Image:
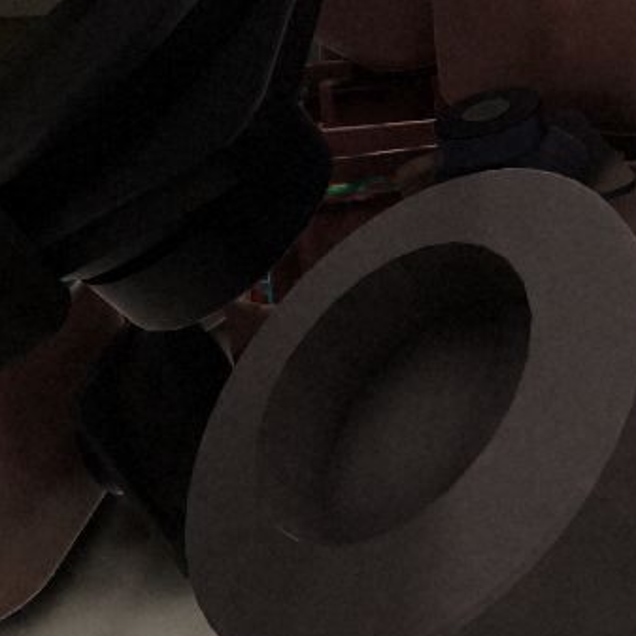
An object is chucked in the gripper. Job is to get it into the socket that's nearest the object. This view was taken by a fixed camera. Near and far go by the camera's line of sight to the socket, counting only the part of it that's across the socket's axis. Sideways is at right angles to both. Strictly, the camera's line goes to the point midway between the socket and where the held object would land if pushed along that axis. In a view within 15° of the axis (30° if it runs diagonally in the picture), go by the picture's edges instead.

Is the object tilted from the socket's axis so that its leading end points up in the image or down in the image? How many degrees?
Down, 3°
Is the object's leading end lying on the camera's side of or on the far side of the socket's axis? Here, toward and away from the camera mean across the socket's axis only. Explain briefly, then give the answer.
Leading end at (231, 227), socket at (380, 379)
Gap along the axis ≈ 29.3 mm
Pushed straight in, it lands at (398, 372)
Its miss has a component of 9.0 px towards the camera
Scale that way ≈ 4.77 px/mm
Offset = 9.0 / 4.77 = 1.9 mm
So: Camera's side
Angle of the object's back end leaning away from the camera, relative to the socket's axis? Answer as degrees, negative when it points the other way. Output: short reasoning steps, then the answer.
Leading end at (231, 227)
20 mm back along its center line: (88, 86)
If it were straight, that would be at (77, 94)
The difference has a component of 1.8 px towards the camera
At about 1.83 px/mm, that's 1.8 / 1.83 = 1.0 mm
Its back end leans asin(1.0 / 20) = 3° that way, so its leading end points away from the camera
So: -3
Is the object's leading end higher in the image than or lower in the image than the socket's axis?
Higher
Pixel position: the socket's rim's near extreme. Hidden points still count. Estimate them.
(475, 462)
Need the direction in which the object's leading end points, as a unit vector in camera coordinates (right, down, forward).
[0.55, 0.62, 0.56]
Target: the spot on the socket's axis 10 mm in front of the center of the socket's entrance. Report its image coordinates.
(329, 335)
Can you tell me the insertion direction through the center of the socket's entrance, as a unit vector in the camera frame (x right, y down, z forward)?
[0.61, 0.59, 0.53]
